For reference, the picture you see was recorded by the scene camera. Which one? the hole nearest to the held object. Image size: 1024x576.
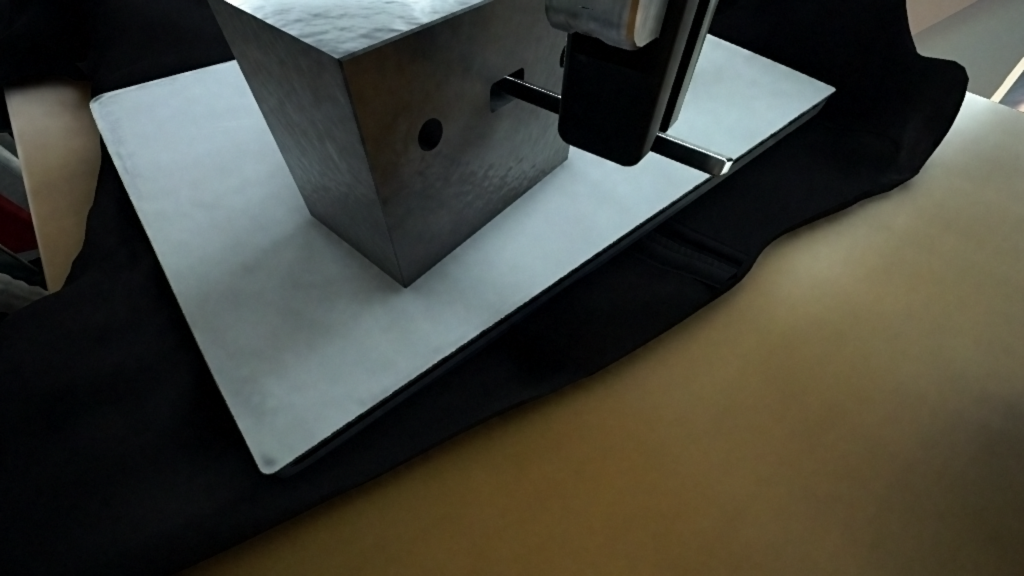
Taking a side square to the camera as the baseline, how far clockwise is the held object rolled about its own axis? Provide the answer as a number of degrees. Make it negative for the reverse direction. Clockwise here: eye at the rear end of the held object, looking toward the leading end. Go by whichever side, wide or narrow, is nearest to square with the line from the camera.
-5
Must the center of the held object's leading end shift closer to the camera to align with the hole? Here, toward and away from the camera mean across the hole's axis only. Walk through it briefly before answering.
Leading end at [510, 85], hole at [507, 90]
Gap along the axis ≈ 1.9 mm
Pushed straight in, it lands at [505, 83]
Its miss has a component of 4.5 px closer to the camera
Scale that way ≈ 2.1 px/mm
Offset = 4.5 / 2.1 = 2.1 mm
Final answer: No
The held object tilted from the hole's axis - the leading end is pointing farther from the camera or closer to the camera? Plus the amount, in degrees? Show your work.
If it were straight, the held object would be seen about 56° from end-on
It's seen about 56° from end-on
Its rear end leans 56 - 56 = 0°
Final answer: 0°
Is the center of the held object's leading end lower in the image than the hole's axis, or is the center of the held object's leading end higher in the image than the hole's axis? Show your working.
Leading end at [510, 85], hole at [507, 90]
Gap along the axis ≈ 1.9 mm
Pushed straight in, it lands at [505, 83]
Its miss has a component of 5.7 px up in the image
Scale that way ≈ 4.03 px/mm
Offset = 5.7 / 4.03 = 1.4 mm
Final answer: Higher
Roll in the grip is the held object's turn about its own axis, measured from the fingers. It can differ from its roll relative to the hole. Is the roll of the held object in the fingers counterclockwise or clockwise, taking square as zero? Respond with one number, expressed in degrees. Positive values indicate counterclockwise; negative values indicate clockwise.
-28
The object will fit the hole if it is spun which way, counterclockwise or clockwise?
counterclockwise
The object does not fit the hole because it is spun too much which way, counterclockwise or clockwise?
clockwise
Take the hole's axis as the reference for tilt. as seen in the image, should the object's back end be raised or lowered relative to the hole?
it should be lowered.
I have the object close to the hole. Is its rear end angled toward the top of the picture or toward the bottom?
Top
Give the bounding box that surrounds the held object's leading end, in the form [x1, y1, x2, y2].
[497, 74, 523, 95]
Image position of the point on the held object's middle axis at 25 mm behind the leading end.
[590, 116]
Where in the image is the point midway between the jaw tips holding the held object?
[615, 132]
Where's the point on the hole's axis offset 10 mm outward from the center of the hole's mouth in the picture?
[536, 103]
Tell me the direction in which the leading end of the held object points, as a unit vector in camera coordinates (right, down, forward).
[-0.78, -0.49, 0.39]
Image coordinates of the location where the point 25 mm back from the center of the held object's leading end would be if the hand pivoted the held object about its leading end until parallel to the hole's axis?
[589, 120]
